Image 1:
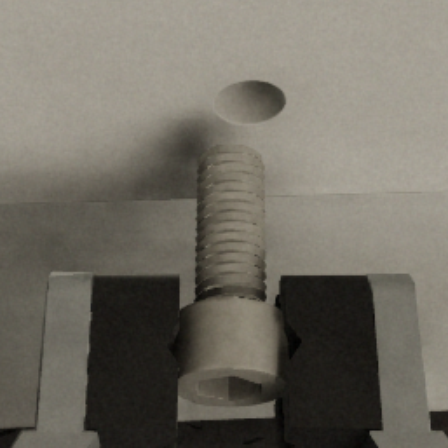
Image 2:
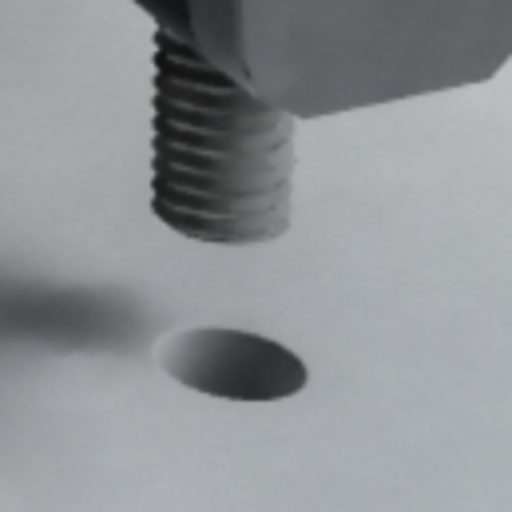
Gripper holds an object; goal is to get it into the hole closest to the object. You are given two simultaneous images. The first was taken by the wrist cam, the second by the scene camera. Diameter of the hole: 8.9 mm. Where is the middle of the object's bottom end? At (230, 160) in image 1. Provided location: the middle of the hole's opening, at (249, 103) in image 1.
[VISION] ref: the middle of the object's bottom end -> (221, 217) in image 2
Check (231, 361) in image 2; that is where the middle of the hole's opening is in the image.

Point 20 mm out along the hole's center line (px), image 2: (280, 59)
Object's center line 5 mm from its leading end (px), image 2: (223, 140)
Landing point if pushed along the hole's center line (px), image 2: (203, 339)
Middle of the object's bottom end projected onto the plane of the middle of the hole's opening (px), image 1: (226, 105)
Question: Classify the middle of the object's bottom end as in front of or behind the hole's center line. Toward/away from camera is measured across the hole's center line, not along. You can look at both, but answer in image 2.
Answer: Behind
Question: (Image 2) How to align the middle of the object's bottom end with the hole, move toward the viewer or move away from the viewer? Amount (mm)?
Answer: Toward, 2.2 mm
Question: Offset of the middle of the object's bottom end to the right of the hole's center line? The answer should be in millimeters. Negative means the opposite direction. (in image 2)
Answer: -1.9
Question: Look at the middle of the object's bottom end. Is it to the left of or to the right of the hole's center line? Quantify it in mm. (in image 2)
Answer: Left, 1.9 mm
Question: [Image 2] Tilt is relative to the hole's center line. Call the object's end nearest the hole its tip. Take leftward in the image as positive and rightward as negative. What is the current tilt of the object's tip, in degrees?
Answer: -6.2°
